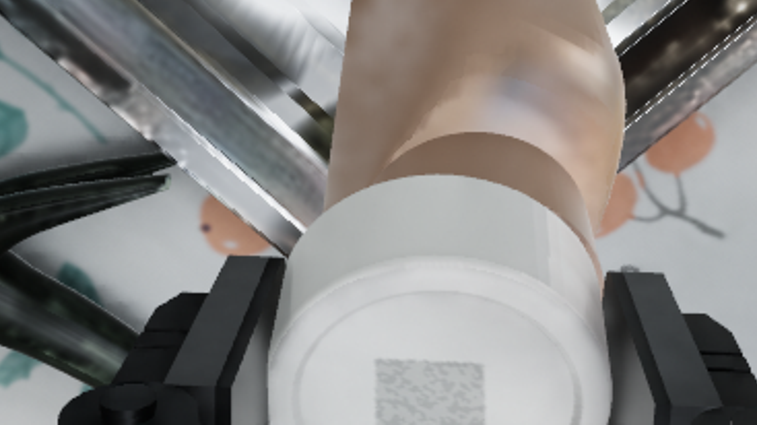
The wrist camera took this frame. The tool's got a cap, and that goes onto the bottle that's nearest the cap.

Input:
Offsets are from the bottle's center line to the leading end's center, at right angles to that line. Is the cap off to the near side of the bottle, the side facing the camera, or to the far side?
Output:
near

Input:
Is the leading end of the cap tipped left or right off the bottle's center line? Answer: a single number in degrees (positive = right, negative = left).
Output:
+2

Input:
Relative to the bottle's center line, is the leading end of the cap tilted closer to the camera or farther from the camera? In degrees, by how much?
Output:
closer, 4 degrees

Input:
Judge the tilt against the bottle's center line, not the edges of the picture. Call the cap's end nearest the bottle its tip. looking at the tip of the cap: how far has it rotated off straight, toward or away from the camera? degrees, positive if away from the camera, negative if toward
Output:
-4°
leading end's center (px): (439, 308)
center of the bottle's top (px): (478, 303)
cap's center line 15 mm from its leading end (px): (437, 389)
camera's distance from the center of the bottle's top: 18.3 cm
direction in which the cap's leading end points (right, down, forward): [0.00, -0.45, 0.89]
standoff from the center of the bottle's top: 16 mm
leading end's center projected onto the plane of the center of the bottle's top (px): (437, 240)
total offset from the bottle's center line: 12 mm
